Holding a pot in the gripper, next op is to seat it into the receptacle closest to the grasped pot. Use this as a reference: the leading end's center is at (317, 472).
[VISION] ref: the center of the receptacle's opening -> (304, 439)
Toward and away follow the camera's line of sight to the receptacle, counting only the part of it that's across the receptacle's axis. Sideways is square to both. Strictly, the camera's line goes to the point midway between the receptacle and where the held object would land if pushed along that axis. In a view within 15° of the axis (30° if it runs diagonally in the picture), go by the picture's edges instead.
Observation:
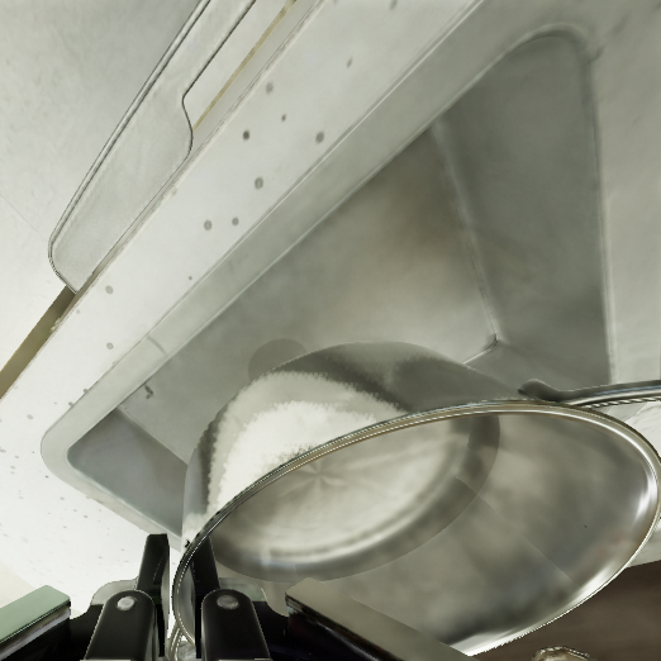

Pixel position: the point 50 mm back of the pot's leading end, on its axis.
(367, 566)
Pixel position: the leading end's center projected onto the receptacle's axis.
(318, 486)
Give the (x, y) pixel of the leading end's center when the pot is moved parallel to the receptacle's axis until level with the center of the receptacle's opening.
(303, 426)
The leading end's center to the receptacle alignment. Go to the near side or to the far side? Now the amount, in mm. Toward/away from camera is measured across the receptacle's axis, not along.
Far side, 8.8 mm
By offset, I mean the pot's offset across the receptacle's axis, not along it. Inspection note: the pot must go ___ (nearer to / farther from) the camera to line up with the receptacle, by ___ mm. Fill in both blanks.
Farther from, 8.8 mm
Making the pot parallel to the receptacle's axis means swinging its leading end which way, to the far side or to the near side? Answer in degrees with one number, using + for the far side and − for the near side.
-5
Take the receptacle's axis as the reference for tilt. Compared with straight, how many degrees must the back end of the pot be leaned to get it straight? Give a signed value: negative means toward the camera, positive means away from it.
+5°
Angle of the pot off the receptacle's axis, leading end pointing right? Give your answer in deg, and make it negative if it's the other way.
-6
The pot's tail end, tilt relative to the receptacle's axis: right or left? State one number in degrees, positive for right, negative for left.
6
